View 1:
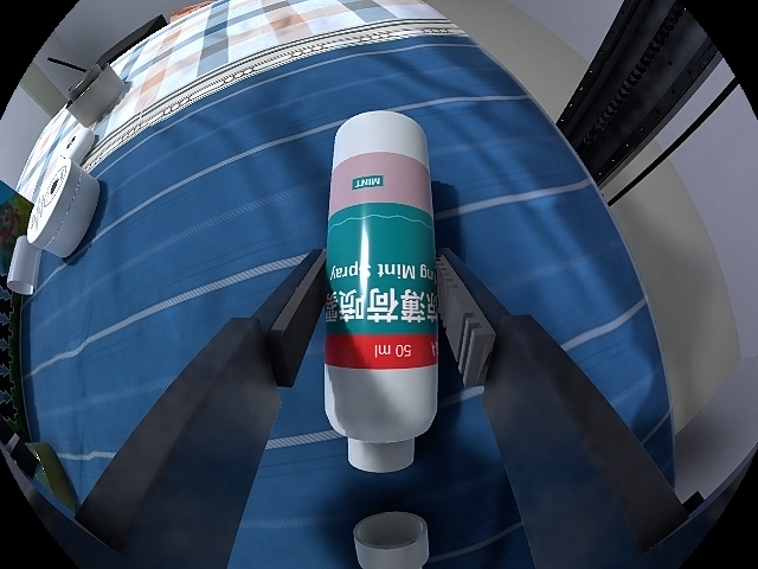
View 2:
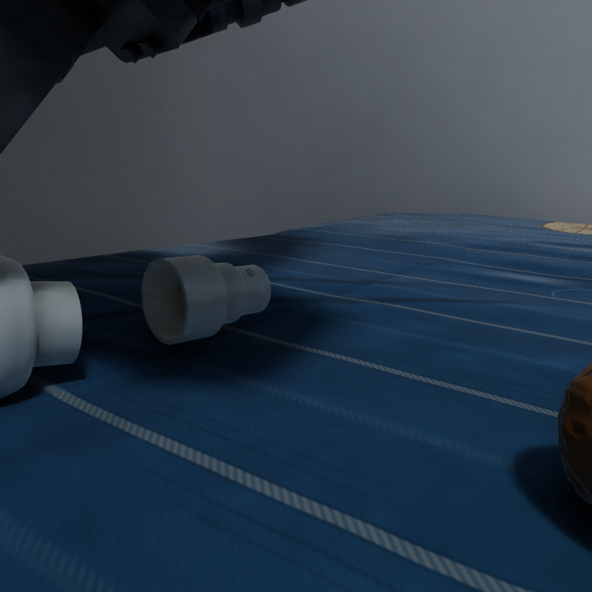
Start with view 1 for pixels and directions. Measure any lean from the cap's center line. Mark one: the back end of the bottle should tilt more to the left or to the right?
left
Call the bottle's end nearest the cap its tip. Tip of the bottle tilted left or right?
Left
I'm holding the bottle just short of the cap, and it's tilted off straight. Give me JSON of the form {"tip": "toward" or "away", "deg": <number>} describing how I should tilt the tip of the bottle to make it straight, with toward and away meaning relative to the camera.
{"tip": "toward", "deg": 5}
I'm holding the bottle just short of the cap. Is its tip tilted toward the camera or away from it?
Away from the camera.
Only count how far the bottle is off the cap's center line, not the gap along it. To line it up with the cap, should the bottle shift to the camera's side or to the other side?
the camera's side
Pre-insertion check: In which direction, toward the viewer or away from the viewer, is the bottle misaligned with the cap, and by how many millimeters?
Away from the viewer, 2 mm
